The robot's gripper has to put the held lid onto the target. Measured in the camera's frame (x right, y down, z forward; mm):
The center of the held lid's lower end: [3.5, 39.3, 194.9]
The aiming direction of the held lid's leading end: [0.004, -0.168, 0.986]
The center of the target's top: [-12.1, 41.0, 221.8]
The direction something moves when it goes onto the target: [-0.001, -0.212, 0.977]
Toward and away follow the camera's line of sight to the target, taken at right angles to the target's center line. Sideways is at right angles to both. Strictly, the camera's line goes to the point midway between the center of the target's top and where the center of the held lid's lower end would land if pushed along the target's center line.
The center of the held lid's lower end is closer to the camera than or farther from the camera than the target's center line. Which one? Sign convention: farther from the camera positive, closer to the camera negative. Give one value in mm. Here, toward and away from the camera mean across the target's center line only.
-8

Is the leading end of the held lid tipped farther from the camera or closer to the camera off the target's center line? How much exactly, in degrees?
farther, 3°

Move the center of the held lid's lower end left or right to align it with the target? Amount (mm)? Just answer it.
left, 15 mm
